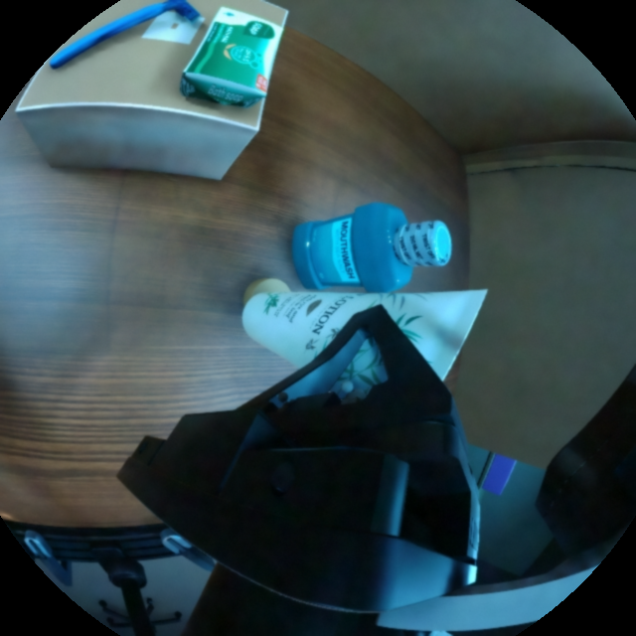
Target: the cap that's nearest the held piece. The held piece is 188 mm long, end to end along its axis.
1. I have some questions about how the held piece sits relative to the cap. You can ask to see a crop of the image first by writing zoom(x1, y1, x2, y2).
zoom(130, 170, 430, 470)
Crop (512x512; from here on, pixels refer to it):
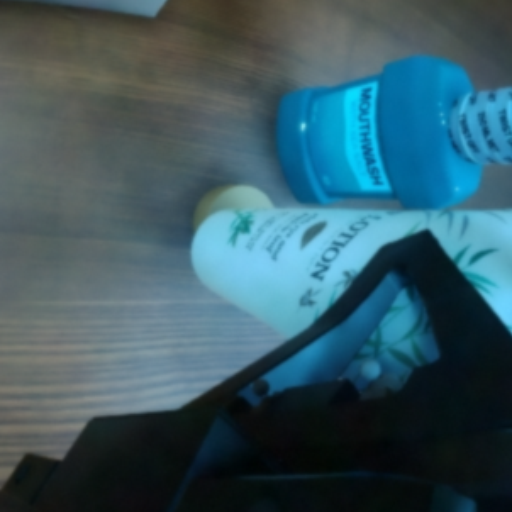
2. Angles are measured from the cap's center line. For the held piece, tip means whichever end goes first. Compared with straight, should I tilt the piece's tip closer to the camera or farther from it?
Closer to the camera.
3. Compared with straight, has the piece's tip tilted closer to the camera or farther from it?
Farther from the camera.
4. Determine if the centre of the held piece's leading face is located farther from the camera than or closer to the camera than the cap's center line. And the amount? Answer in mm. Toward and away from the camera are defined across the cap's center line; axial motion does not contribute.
7.8 mm closer
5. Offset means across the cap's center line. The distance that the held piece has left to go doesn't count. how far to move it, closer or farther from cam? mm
farther, 7.8 mm
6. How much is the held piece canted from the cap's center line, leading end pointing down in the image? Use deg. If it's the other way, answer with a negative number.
2
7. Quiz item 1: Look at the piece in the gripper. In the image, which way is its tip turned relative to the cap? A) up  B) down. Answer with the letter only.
B
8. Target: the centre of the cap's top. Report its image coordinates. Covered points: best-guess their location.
(243, 225)
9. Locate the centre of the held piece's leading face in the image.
(231, 252)
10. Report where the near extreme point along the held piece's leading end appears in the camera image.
(191, 244)
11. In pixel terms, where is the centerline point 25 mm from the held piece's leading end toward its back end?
(249, 255)
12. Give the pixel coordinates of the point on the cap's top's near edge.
(206, 217)
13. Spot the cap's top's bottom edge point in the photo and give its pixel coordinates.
(235, 265)
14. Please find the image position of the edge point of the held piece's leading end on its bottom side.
(224, 294)
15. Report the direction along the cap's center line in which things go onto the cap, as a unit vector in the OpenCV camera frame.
[-0.59, -0.11, 0.80]
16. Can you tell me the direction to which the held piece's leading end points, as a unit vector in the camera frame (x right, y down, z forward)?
[-0.54, -0.08, 0.84]
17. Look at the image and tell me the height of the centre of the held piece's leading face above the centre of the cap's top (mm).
7.5
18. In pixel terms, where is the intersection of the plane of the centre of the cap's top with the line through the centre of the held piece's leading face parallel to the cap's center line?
(226, 250)
